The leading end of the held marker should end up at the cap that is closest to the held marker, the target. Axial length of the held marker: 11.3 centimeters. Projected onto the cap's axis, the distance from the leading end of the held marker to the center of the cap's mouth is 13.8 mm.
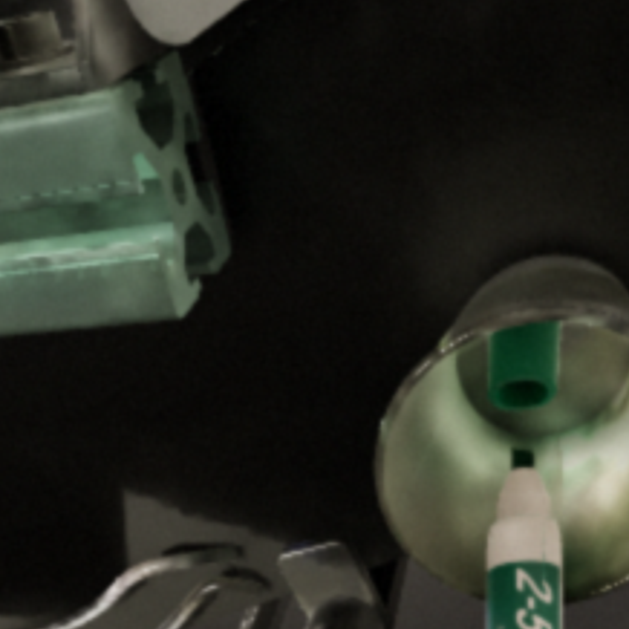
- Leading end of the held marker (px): (520, 448)
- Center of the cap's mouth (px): (522, 394)
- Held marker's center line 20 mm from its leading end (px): (520, 529)
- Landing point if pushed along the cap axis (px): (521, 393)
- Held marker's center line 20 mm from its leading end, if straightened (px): (519, 529)
